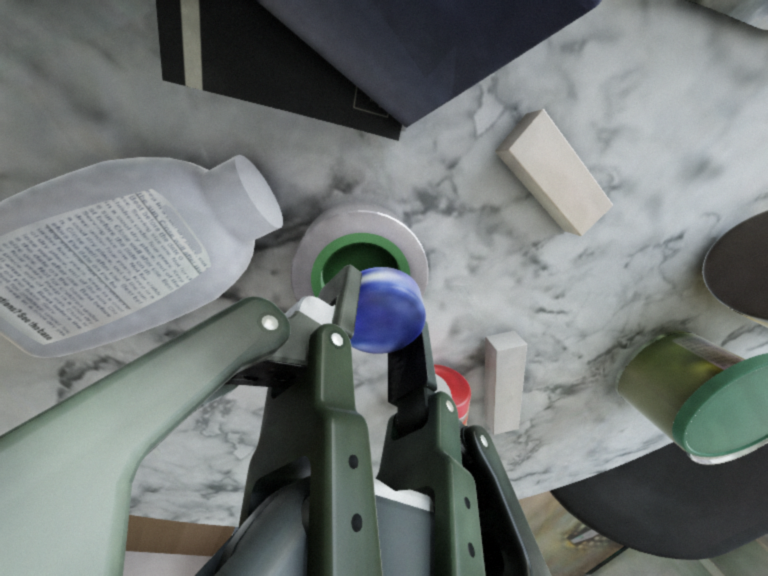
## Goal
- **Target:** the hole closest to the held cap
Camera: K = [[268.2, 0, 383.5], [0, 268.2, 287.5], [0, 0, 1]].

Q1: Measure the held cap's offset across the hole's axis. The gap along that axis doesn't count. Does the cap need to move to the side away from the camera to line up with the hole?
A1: No

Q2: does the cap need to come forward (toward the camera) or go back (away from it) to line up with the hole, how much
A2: forward, 4 mm

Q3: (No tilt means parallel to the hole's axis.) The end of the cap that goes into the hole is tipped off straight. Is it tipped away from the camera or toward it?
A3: toward

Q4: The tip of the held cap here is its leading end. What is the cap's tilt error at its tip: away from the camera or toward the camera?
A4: The tip is off by 8° toward the camera.

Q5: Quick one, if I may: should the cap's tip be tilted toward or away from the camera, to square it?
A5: Away

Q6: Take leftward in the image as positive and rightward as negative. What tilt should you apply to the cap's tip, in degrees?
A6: 5°

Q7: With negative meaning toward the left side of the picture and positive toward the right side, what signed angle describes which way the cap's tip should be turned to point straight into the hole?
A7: -5°

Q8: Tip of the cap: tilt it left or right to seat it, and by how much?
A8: Left by 5°

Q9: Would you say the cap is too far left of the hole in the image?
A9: No

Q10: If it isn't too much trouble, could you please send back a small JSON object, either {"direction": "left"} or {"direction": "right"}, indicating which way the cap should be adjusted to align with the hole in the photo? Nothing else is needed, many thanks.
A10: {"direction": "left"}
